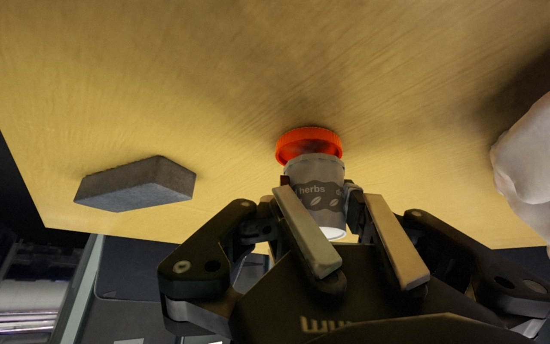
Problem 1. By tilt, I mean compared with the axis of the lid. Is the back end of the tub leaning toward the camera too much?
Yes
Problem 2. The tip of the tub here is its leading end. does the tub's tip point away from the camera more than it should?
yes
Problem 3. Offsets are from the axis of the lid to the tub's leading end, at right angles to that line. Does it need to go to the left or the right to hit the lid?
left
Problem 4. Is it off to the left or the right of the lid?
right
